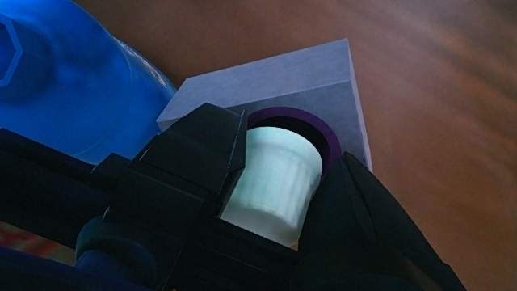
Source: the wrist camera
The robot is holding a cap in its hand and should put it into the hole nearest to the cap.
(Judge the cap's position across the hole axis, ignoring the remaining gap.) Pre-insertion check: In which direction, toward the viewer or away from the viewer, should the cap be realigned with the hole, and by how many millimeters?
Away from the viewer, 2.6 mm

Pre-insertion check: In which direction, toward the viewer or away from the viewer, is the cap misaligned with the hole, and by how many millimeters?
Toward the viewer, 2.6 mm

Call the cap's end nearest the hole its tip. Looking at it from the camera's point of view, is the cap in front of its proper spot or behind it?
front

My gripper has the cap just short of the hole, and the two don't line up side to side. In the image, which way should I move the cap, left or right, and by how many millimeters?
Right, 1.9 mm

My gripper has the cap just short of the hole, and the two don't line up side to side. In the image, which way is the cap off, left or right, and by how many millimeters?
Left, 1.9 mm

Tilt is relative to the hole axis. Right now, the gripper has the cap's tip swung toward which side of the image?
Right

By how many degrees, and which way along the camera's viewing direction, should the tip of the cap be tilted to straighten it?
11° away from the camera
